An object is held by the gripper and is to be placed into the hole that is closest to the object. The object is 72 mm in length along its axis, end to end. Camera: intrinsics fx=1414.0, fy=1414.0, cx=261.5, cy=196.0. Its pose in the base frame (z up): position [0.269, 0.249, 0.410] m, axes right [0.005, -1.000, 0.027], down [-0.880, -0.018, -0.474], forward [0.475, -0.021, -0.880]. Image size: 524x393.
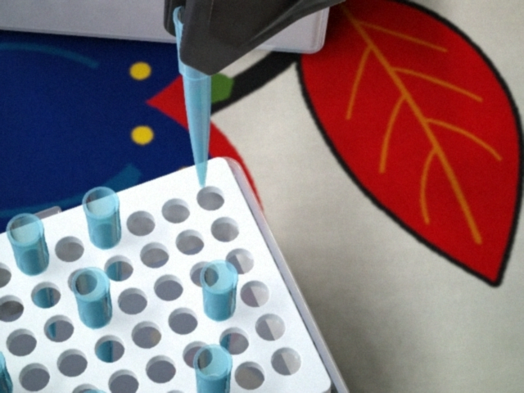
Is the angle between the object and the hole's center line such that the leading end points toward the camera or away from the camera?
toward

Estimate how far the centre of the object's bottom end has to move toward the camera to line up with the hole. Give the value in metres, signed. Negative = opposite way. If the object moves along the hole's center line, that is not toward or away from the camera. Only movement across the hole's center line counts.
0.0013

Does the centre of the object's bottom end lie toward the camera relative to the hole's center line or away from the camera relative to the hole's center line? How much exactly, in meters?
away, 0.0013 m

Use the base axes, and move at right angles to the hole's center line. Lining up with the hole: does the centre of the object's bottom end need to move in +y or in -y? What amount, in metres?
-y, 0.0024 m

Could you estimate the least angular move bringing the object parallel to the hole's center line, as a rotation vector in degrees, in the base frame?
[1, -6, 0]

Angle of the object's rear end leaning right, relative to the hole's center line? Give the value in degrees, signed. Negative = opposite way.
-1

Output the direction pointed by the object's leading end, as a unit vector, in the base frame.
[-0.10, -0.02, -0.99]

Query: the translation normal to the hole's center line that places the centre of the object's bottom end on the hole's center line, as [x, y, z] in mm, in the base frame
[-1.2, -2.4, 0.0]
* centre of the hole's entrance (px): [211, 198]
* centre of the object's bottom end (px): [202, 185]
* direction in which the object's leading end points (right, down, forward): [-0.01, 0.56, 0.83]
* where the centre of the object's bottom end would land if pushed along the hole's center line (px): [202, 194]
